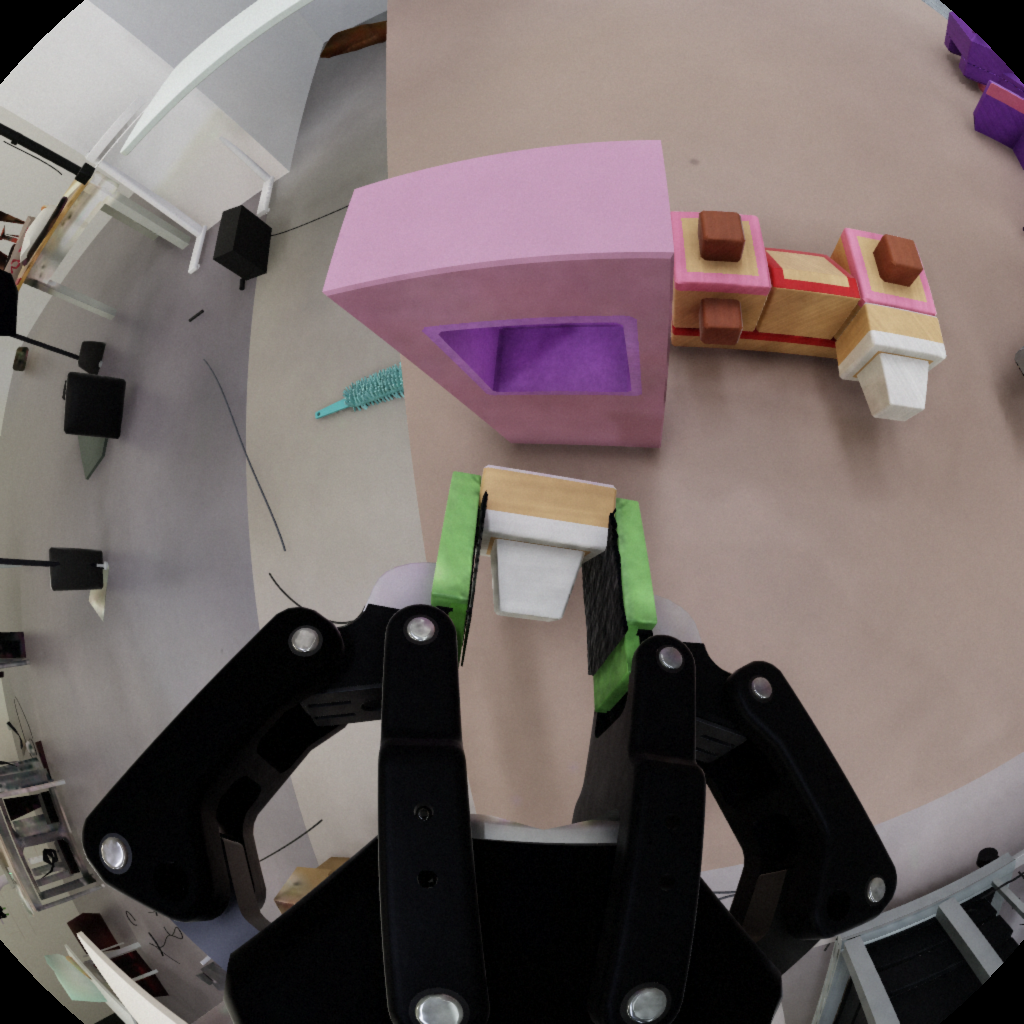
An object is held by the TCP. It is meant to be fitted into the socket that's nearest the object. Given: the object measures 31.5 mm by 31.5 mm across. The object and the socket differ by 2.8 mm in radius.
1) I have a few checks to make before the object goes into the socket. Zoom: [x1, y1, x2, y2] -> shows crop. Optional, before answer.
[330, 240, 770, 680]
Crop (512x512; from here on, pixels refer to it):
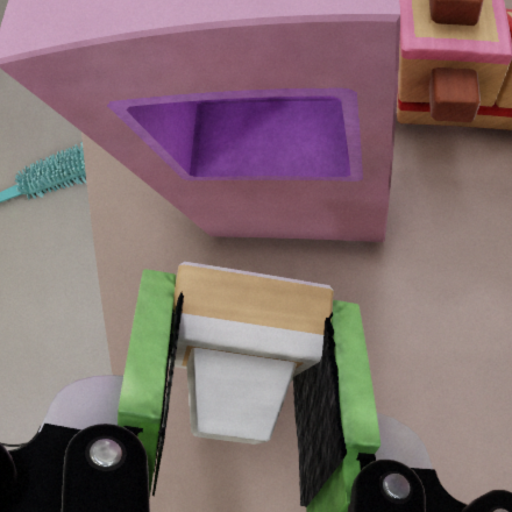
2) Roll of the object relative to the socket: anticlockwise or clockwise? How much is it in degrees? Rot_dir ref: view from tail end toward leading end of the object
clockwise, 21 degrees
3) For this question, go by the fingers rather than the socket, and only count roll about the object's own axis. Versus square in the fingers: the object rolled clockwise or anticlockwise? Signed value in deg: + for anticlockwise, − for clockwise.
1
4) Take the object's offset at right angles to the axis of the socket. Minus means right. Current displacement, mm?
-1.4 mm
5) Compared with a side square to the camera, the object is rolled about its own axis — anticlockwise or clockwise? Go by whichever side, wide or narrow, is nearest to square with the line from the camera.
clockwise
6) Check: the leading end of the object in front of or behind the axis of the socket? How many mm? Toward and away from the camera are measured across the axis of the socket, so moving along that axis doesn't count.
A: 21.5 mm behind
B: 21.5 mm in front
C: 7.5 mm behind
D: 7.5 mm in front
A
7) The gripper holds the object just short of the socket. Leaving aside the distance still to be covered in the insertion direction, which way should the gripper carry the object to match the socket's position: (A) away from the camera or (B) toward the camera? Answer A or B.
B
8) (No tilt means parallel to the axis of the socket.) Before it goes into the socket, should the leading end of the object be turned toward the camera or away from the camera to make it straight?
toward
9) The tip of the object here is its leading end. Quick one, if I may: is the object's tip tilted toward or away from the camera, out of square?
Away
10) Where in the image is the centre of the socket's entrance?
(250, 143)
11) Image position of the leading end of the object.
(246, 295)
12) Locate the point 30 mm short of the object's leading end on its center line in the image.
(229, 429)
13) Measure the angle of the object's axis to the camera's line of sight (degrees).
72 degrees
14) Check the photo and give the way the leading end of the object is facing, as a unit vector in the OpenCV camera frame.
[0.13, -0.95, 0.27]
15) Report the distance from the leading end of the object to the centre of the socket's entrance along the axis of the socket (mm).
27.2 mm
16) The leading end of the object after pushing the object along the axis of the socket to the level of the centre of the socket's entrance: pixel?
(255, 180)
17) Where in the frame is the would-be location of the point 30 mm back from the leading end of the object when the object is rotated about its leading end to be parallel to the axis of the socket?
(234, 429)
